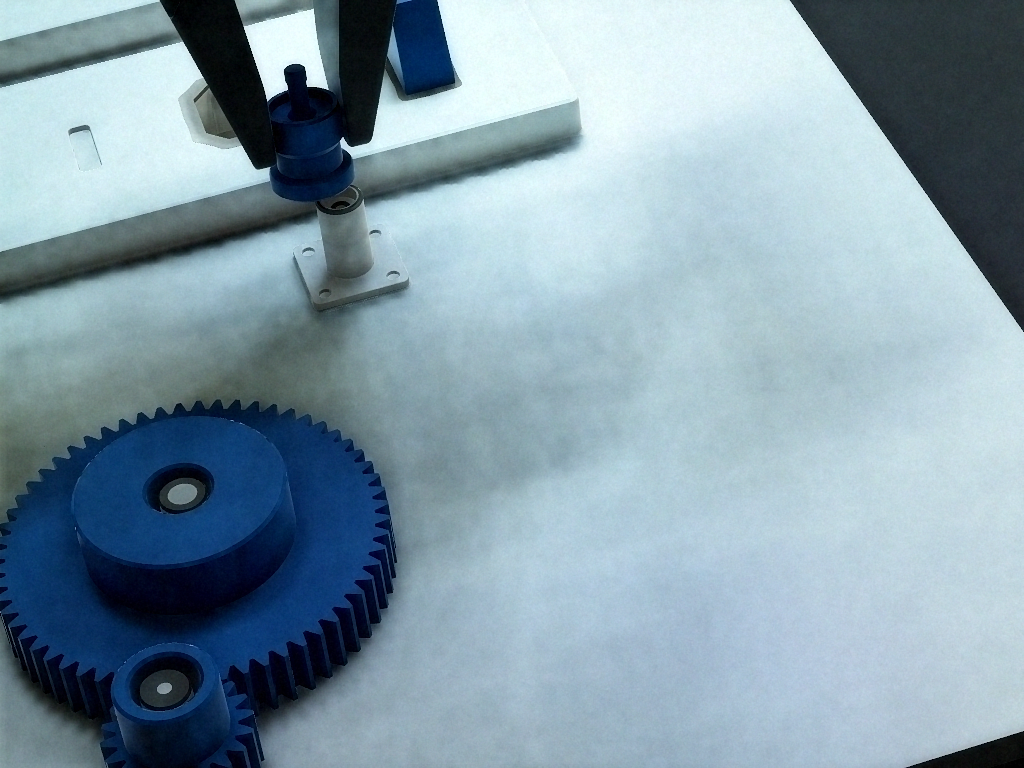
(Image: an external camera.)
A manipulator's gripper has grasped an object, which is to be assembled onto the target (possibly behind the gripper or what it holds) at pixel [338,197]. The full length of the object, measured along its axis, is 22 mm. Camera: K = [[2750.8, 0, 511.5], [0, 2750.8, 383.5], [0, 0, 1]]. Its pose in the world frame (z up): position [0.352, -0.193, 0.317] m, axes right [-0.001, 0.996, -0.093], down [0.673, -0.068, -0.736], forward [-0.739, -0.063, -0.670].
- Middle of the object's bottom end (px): [313, 181]
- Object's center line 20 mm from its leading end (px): [296, 80]
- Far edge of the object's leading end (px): [309, 160]
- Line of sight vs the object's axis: 60°
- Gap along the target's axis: 2.3 mm
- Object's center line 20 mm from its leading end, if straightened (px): [296, 88]
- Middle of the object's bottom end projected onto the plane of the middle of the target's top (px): [315, 191]
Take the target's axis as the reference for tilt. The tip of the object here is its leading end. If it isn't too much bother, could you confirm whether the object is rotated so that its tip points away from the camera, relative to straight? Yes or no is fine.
No
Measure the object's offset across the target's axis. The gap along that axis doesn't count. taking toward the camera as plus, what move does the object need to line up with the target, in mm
+2.7 mm
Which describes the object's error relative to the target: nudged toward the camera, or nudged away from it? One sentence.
It's nudged away from the camera.
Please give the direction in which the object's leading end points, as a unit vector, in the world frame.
[0.12, 0.01, -0.99]
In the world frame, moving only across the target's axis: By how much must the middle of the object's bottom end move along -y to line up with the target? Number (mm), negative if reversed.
-4.2
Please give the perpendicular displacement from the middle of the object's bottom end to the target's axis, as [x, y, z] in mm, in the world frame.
[2.1, 4.2, 0.0]
